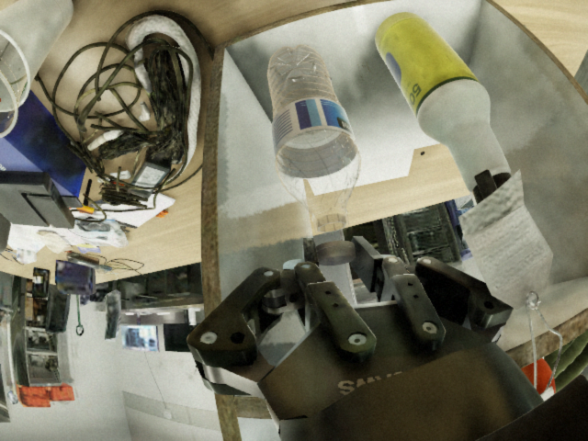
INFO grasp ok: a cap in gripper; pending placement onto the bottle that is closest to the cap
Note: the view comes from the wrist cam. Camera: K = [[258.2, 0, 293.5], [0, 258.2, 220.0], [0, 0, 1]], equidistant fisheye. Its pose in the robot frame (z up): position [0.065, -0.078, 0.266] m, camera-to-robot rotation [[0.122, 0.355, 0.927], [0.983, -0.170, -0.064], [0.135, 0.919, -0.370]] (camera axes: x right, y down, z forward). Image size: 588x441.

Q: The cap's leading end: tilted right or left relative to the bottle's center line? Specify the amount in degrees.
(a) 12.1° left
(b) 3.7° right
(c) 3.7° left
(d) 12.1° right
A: b
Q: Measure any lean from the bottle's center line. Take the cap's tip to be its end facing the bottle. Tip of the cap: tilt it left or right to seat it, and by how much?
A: Left by 3.7°
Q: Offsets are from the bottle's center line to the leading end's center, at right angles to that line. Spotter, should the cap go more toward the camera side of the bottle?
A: No
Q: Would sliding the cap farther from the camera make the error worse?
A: No
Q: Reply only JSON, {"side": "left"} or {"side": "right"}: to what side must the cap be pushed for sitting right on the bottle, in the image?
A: {"side": "right"}
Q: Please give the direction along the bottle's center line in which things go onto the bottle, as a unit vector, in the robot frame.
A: [0.00, 0.00, -1.00]
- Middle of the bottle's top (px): (331,227)
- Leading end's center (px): (334,247)
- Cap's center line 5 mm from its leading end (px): (335,254)
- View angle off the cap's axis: 73.4°
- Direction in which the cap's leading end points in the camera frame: [-0.07, -0.92, 0.40]
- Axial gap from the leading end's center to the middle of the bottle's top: 15.5 mm
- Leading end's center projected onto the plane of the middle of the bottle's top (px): (329,225)
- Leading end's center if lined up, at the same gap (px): (336,248)
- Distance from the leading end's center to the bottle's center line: 6.0 mm
